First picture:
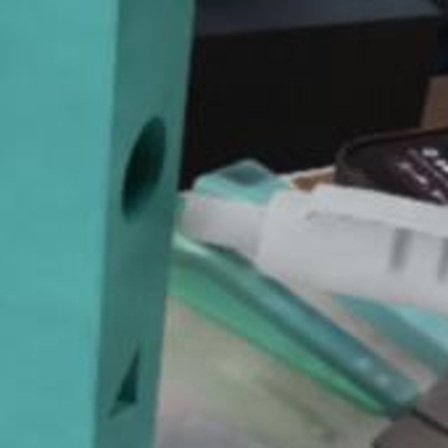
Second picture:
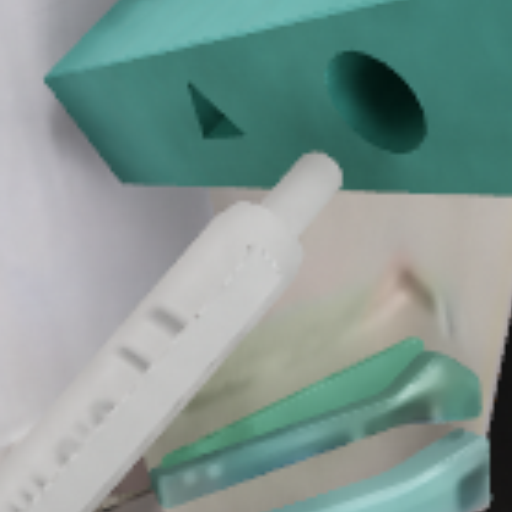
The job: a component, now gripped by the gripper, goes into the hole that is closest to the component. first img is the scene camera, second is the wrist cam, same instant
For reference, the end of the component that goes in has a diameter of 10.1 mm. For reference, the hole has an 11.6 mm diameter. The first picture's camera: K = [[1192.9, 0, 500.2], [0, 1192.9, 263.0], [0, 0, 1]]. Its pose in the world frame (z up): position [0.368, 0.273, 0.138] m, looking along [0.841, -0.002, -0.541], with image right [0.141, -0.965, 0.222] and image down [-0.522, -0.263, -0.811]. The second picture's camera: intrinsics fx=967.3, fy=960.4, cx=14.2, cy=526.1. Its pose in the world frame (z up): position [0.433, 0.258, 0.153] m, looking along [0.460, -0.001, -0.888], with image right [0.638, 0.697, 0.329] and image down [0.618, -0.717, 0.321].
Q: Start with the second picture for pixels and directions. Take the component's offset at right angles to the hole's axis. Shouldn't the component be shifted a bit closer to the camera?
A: Yes
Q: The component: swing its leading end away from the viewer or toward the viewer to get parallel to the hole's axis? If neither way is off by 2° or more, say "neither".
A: neither
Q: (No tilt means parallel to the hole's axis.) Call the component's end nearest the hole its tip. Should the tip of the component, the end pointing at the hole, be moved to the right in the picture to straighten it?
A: Yes
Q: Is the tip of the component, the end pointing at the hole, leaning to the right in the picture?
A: No
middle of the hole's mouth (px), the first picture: (144, 170)
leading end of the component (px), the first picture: (186, 214)
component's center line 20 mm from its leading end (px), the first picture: (366, 252)
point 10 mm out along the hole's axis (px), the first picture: (238, 195)
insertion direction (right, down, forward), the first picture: [-0.96, -0.26, 0.00]
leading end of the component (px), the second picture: (325, 166)
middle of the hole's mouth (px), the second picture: (374, 103)
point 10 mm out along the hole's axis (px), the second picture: (299, 180)
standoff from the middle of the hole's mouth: 3.4 mm
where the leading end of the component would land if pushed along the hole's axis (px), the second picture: (349, 142)
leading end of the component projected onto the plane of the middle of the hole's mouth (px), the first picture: (156, 206)
